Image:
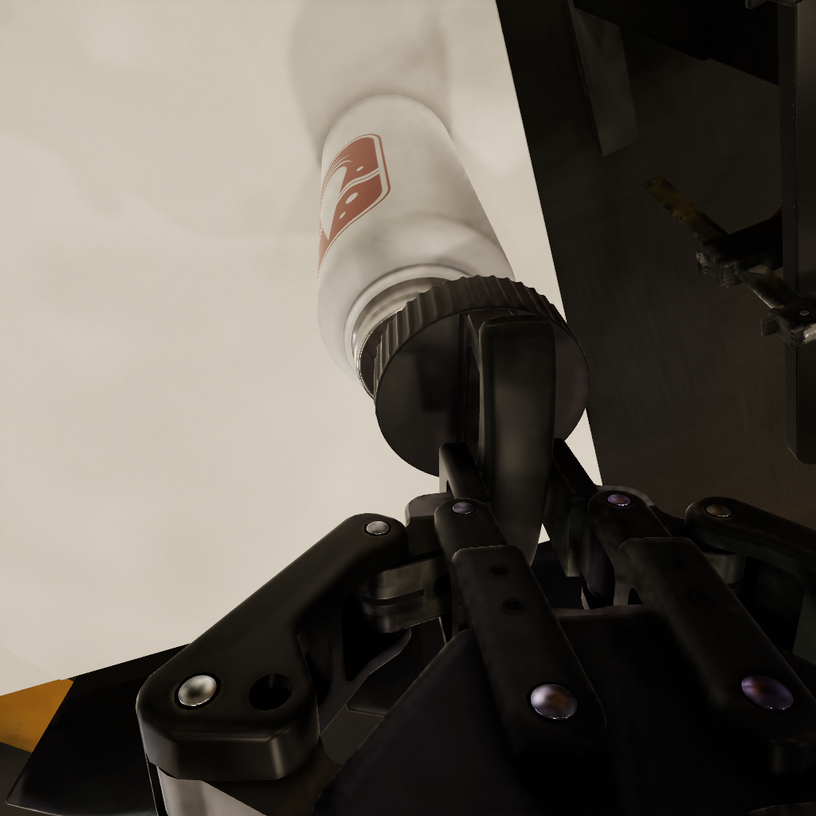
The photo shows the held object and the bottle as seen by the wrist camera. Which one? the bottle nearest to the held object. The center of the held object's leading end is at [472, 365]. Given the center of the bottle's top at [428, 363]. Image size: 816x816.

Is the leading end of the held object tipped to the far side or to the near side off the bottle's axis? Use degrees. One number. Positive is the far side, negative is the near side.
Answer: +4

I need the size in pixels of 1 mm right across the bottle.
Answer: 2.5

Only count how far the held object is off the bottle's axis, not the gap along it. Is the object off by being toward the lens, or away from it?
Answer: Toward the lens, 15.9 mm.

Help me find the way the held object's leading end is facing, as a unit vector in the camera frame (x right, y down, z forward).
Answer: [-0.07, -0.60, 0.79]

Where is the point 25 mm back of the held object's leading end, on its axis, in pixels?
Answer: [484, 408]

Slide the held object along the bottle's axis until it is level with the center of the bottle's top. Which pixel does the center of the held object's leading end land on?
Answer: [459, 322]

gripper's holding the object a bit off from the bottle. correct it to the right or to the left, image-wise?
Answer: to the left

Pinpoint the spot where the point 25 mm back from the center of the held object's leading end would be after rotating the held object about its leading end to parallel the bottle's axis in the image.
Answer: [485, 412]

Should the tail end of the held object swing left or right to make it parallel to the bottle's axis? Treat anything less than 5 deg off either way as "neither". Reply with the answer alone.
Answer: neither

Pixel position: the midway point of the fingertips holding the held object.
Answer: [500, 472]

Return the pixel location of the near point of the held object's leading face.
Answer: [453, 277]
